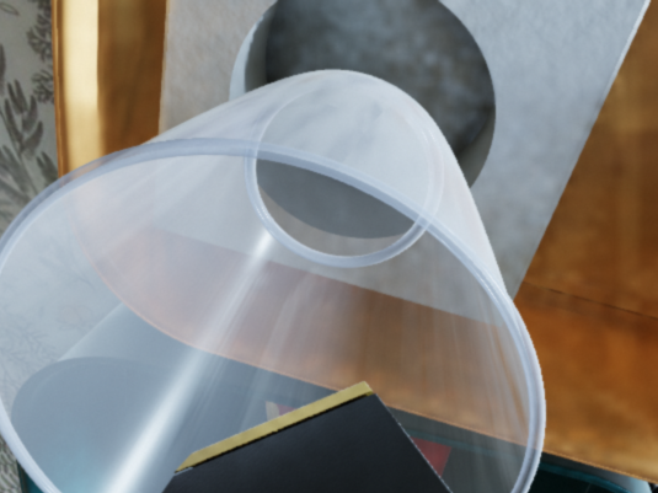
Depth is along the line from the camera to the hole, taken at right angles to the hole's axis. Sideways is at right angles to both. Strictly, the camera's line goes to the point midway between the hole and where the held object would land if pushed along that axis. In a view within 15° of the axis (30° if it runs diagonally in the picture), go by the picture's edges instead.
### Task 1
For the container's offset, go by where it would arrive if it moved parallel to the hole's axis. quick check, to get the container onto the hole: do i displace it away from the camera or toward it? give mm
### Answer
toward the camera, 8.8 mm

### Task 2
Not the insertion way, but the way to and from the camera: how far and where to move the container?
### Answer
8.8 mm closer to the camera

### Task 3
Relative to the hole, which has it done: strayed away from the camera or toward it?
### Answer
away

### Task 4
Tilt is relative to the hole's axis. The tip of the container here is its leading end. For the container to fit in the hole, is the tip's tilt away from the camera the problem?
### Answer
Yes

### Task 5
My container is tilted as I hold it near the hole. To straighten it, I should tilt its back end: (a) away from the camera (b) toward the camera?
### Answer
a
